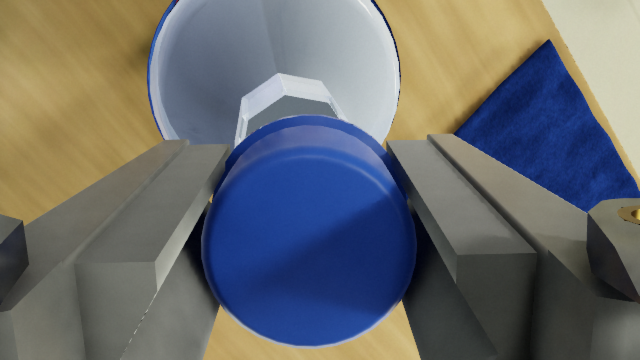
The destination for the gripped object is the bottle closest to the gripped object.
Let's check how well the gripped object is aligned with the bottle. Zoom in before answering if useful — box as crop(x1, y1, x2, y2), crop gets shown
crop(170, 0, 530, 360)
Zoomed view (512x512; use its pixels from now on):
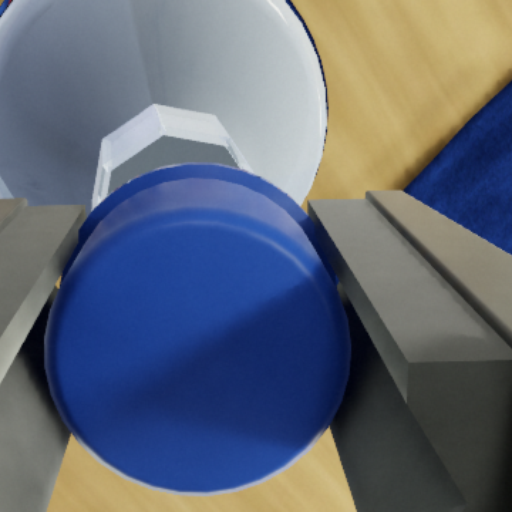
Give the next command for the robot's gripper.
Tilt the gripped object's tail end 5 degrees to the right and 7 degrees further from the camera, pivoting on its leading end. Move the gripped object 2.2 mm nearer to the camera. Then slide it straight on.
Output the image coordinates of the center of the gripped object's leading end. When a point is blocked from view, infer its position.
(198,298)
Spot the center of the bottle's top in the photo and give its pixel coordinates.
(179,212)
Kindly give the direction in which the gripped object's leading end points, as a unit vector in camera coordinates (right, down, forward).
[-0.01, -0.24, 0.97]
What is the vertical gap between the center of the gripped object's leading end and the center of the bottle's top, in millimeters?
29.9
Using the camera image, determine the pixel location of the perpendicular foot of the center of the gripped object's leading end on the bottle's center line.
(200,280)
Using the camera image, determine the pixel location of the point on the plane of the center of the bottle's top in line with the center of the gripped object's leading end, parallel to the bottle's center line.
(178,226)
